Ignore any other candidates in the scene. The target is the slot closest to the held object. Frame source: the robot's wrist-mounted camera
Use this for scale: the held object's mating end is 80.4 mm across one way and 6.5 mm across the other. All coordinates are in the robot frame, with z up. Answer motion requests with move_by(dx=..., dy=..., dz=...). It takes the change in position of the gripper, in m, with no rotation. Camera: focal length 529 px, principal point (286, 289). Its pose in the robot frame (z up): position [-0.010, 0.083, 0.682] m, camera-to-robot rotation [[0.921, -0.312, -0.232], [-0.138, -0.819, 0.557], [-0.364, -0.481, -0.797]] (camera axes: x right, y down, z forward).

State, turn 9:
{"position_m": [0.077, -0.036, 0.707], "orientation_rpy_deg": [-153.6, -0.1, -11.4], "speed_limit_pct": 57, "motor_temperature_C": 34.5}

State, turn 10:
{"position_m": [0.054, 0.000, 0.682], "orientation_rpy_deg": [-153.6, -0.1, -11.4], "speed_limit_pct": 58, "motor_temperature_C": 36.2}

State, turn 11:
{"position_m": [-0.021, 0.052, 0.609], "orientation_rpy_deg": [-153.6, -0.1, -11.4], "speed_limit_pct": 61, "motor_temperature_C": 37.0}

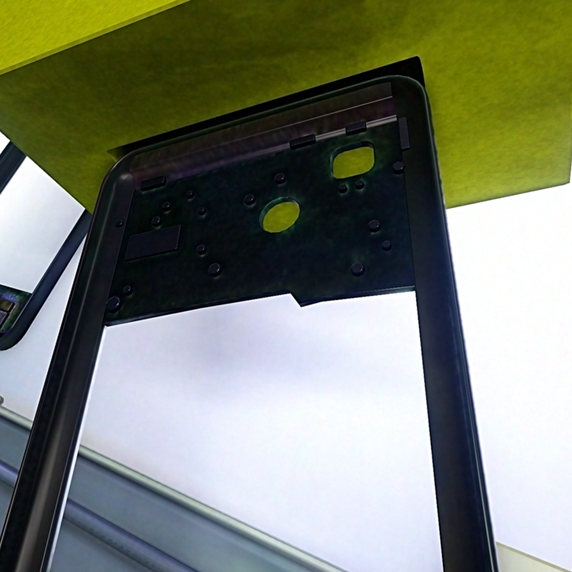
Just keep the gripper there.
move_by(dx=0.000, dy=0.000, dz=0.000)
